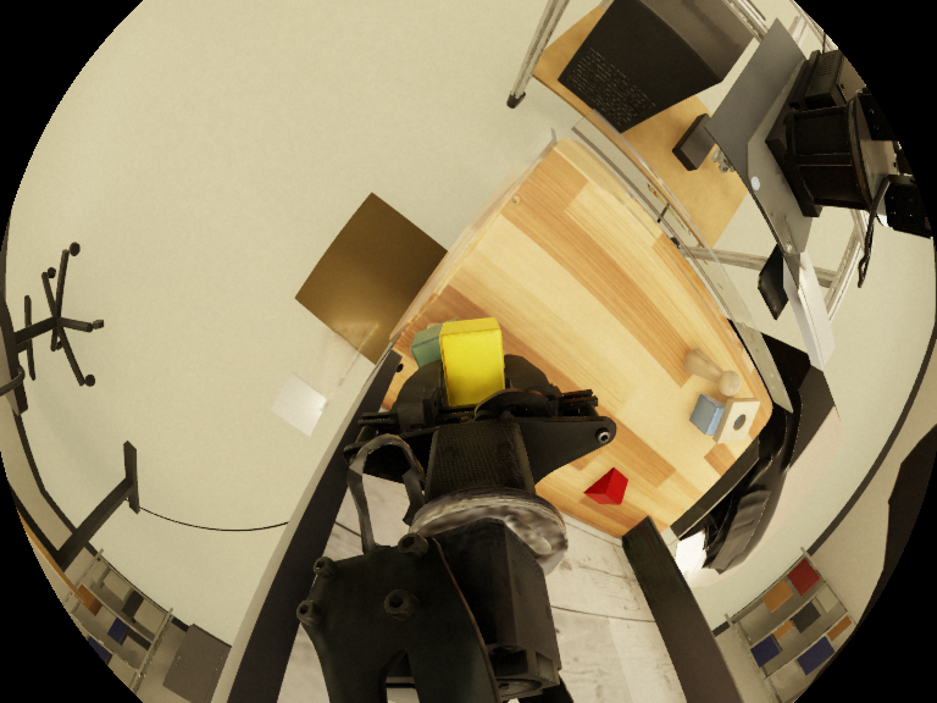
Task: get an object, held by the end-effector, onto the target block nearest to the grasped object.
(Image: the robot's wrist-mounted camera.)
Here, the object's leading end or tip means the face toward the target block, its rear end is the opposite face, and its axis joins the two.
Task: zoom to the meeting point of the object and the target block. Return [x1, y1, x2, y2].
[330, 270, 570, 510]
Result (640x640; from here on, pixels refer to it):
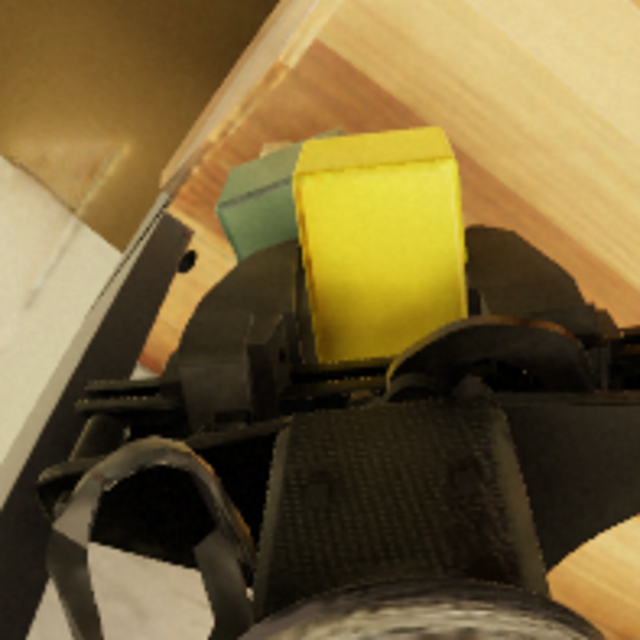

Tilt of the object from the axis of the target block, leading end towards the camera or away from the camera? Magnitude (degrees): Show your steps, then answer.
If it were straight, the object would be seen about 23° from end-on
It's seen about 20° from end-on
Its rear end leans 23 - 20 = 3° towards the camera, so its leading end points away from the camera
Final answer: 3° away

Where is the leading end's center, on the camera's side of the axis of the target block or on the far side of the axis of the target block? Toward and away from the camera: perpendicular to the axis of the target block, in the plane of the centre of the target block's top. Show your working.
Leading end at (389,276), target block at (302,247)
Gap along the axis ≈ 3.0 mm
Pushed straight on, it lands at (388,270)
Its miss has a component of 24.7 px away from the camera
Scale that way ≈ 4.46 px/mm
Offset = 24.7 / 4.46 = 5.5 mm
Final answer: far side

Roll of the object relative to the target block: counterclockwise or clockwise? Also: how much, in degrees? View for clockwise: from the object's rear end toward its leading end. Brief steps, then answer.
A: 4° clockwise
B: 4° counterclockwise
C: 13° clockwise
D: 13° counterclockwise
Across its leading end, its midline runs from (322,283) to (457,268)
Matched to the target block, that would run from (325,297) to (454,254)
So it's rolled about 13° clockwise
Final answer: C
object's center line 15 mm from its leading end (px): (391,302)
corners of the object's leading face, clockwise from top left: (302,140), (443,124), (468,397), (340,411)
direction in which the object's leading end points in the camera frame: [0.00, -0.28, 0.96]
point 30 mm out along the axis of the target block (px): (296,308)
